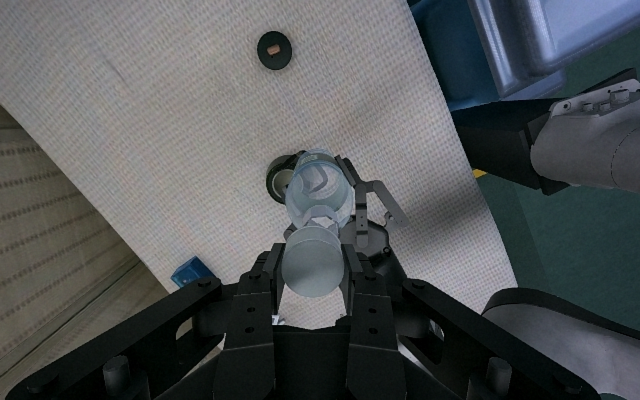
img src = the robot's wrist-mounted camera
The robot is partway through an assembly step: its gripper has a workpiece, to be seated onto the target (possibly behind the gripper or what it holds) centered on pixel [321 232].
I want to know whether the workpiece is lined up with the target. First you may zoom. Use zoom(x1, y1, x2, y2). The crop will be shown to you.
zoom(240, 160, 370, 290)
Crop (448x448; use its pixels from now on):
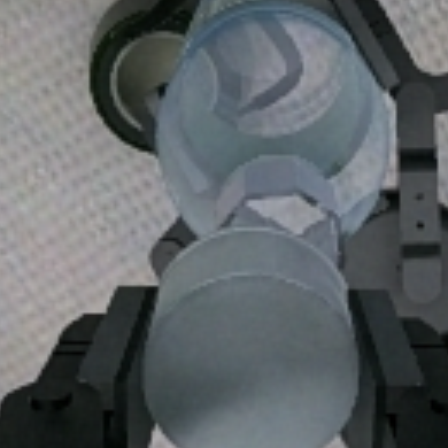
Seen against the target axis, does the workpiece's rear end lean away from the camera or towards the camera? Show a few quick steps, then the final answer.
Leading end at (252, 321)
20 mm back along its center line: (251, 373)
If it were straight, that would be at (251, 389)
The difference has a component of 15.1 px towards the camera
At about 5.89 px/mm, that's 15.1 / 5.89 = 2.6 mm
Its rear end leans asin(2.6 / 20) = 7° that way, so its leading end points away from the camera
Answer: towards
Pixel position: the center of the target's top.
(280, 250)
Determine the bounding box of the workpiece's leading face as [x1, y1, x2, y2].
[150, 223, 352, 414]
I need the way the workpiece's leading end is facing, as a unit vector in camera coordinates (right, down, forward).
[-0.02, -0.19, 0.98]
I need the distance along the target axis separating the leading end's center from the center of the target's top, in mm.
28.2 mm
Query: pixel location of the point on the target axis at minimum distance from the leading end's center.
(284, 322)
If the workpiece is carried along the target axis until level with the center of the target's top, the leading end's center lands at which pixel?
(253, 249)
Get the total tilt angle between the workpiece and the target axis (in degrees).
7 degrees
